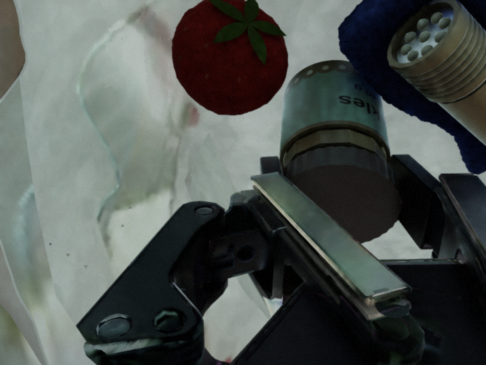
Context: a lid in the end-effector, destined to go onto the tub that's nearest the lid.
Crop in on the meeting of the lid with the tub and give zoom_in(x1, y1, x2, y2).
zoom_in(210, 50, 430, 270)
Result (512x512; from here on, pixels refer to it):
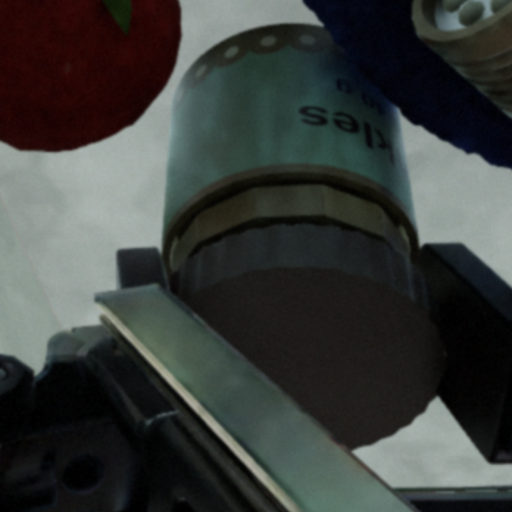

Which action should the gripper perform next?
Tilt the lid's rear end 6 degrees farther from the camera, pivoting on its leading end. Then guide it straight on.

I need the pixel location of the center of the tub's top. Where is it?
[288, 297]

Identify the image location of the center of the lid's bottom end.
[291, 329]

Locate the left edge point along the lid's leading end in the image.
[153, 333]

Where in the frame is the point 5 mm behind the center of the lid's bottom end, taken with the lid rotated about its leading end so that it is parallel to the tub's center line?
[292, 353]

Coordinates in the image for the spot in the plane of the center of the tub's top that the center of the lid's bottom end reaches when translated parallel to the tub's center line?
[290, 295]
